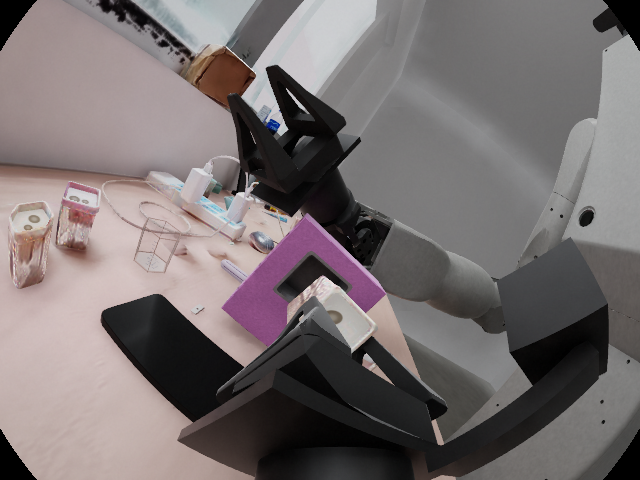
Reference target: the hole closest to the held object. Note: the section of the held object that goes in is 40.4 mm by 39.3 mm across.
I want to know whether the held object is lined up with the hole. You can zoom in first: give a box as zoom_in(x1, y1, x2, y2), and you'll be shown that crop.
zoom_in(220, 200, 390, 370)
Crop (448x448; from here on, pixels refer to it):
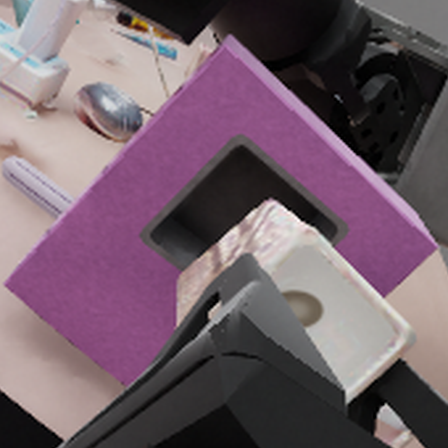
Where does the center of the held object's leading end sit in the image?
(264, 279)
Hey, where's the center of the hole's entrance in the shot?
(244, 233)
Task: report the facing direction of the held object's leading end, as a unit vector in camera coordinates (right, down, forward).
[-0.18, -0.08, 0.98]
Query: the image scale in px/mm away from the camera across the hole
2.8
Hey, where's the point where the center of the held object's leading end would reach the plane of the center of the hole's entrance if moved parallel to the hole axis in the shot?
(263, 245)
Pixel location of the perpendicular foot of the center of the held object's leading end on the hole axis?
(242, 266)
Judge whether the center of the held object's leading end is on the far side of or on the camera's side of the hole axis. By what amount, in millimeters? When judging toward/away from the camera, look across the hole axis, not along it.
Far side, 4.1 mm
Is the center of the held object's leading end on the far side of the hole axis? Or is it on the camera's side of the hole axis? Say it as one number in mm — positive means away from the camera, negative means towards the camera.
4.1
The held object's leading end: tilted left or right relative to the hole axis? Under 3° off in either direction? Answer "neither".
Left
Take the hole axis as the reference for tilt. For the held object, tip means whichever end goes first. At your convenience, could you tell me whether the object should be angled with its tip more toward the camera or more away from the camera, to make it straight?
Toward
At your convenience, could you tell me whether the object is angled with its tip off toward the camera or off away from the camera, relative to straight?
Away
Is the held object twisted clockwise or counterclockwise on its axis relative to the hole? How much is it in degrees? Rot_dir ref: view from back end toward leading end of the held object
Clockwise, 6.3°
